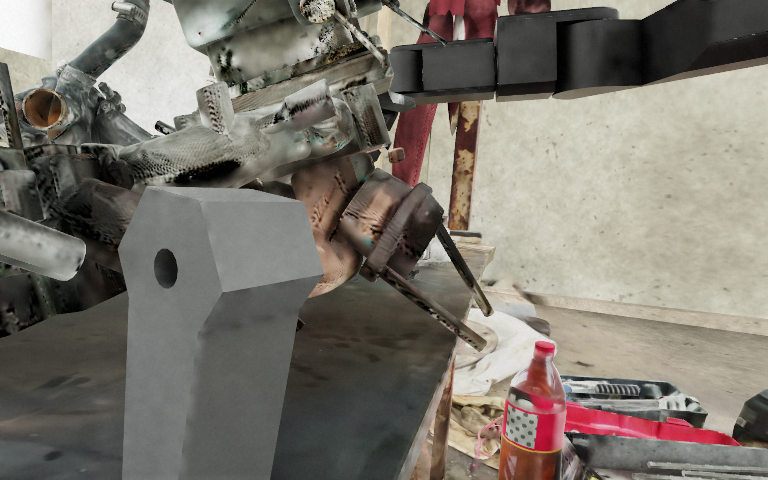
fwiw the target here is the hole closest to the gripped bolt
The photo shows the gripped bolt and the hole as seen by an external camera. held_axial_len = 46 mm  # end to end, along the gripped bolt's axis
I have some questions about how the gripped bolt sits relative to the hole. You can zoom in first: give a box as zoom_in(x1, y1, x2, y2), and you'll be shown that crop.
zoom_in(0, 90, 280, 370)
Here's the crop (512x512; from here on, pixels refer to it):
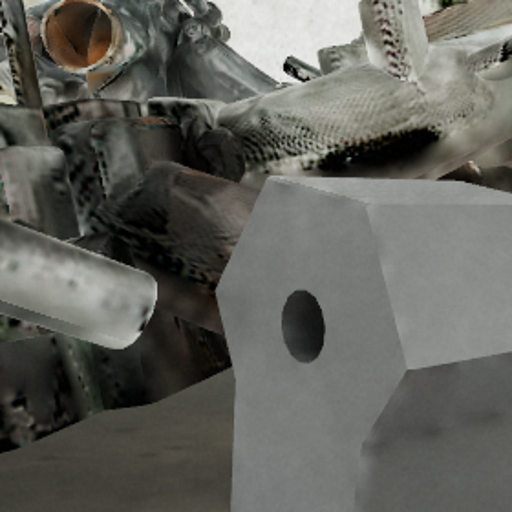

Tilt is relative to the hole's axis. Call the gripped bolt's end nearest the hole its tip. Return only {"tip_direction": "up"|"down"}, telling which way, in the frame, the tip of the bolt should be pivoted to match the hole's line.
{"tip_direction": "up"}

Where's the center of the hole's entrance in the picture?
[302, 326]

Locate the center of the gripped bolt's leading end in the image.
[136, 313]

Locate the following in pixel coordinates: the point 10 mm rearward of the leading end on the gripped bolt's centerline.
[35, 277]

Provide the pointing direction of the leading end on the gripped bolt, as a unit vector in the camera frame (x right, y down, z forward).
[0.52, 0.37, 0.77]

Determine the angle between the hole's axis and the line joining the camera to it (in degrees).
56.1

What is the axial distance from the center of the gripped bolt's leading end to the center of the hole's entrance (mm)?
18.5

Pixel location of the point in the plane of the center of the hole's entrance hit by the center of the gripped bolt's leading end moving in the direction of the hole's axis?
[296, 298]

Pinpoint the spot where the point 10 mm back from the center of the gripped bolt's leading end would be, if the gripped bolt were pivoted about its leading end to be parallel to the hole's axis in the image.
[27, 322]

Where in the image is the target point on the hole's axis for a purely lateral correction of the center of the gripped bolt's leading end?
[143, 345]

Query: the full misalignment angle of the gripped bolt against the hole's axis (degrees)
25.3
